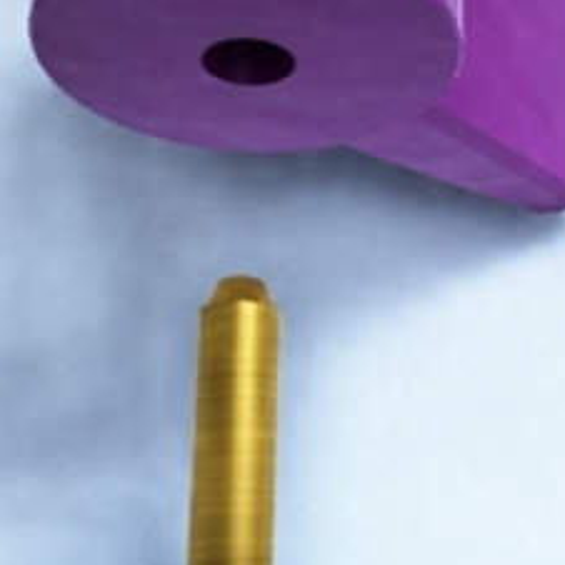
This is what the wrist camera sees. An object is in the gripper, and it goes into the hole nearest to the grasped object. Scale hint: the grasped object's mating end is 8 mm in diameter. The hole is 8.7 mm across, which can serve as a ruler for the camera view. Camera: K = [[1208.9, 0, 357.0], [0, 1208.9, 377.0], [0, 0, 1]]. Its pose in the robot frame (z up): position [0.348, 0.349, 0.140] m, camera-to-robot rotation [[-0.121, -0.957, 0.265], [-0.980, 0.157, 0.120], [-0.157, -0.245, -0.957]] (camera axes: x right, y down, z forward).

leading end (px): (241,282)
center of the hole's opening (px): (248,62)
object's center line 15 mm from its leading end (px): (235,431)
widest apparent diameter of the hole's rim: 95 px
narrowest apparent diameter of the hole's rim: 47 px
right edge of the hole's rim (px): (295,65)
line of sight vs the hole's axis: 61 deg
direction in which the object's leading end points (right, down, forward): [0.01, -0.96, 0.27]
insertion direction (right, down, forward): [0.00, -0.97, 0.25]
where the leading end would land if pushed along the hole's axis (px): (246,121)
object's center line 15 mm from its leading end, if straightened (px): (237,432)

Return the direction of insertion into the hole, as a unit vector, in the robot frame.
[0.99, -0.13, 0.00]

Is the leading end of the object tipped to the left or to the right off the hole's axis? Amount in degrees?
right, 1 deg

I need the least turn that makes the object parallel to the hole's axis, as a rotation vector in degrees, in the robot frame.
[0, -2, 0]

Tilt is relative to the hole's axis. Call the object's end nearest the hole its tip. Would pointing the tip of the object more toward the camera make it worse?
No

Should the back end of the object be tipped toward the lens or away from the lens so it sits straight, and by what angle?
Away from the lens, 2°

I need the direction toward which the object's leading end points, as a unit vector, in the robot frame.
[0.99, -0.13, -0.03]

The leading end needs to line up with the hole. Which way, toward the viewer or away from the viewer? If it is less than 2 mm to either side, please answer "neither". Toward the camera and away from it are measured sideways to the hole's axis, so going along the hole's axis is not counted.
toward

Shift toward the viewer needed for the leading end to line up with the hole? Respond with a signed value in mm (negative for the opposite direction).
12.0

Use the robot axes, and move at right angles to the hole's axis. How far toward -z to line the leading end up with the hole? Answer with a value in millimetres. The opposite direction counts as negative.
-11.6
